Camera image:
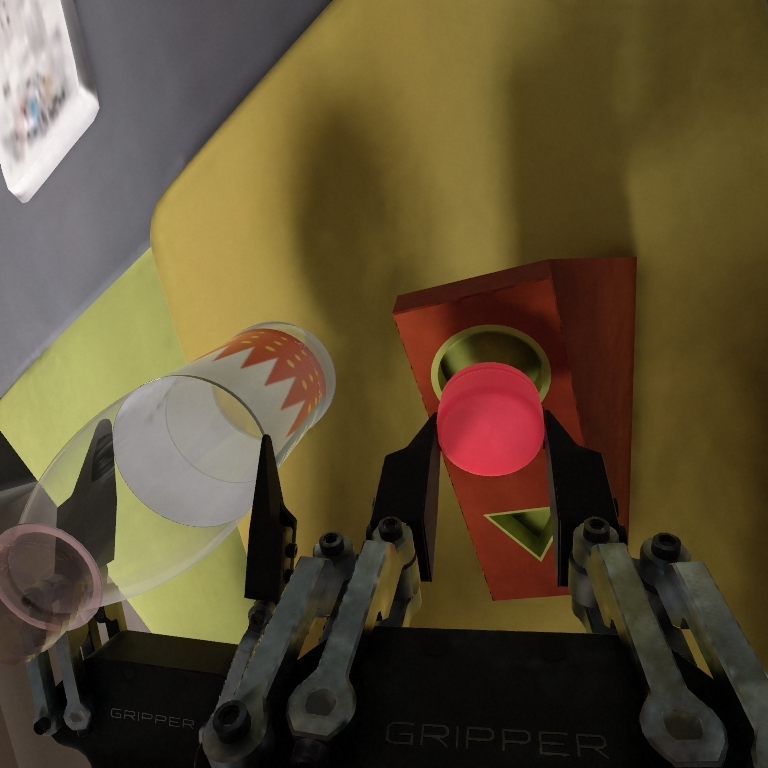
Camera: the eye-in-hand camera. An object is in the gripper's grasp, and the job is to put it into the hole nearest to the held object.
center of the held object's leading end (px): (489, 405)
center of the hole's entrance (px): (489, 377)
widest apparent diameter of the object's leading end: 100 px
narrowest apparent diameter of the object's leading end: 85 px
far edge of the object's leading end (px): (488, 446)
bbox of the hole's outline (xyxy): [437, 331, 543, 419]
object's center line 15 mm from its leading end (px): (489, 431)
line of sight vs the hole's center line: 32°
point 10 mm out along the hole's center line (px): (489, 393)
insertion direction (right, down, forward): [0.16, -0.54, 0.83]
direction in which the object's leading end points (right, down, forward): [0.16, -0.48, 0.86]
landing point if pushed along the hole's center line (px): (490, 382)
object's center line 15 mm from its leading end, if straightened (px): (489, 434)
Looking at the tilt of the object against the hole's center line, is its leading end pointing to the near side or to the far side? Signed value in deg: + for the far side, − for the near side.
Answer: +4
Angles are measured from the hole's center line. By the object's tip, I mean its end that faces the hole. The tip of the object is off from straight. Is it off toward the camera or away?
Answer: away
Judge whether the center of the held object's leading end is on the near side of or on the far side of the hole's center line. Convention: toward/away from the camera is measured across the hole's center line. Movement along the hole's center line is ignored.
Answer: far side
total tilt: 4°
